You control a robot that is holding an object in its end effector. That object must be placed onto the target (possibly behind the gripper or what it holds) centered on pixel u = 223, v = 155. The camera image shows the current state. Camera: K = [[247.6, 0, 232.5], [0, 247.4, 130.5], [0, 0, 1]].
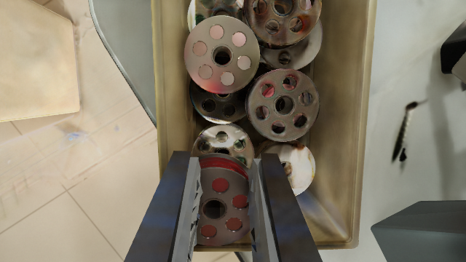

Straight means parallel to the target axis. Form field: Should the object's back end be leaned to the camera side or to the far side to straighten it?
The back end should be leaned 8° to the camera side.
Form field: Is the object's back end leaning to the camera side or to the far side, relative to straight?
The back end leans 8° to the far side.
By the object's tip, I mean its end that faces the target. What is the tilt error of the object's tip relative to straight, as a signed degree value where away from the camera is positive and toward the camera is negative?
-8°
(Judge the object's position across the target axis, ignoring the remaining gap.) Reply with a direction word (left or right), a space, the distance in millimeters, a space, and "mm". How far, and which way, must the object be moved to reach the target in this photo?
right 2.1 mm
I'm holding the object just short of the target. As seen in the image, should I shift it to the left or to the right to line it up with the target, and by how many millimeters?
To the right, 2.1 mm
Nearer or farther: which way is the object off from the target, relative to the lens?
Farther
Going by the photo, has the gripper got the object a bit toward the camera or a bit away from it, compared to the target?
A bit away from the camera, 5.7 mm.
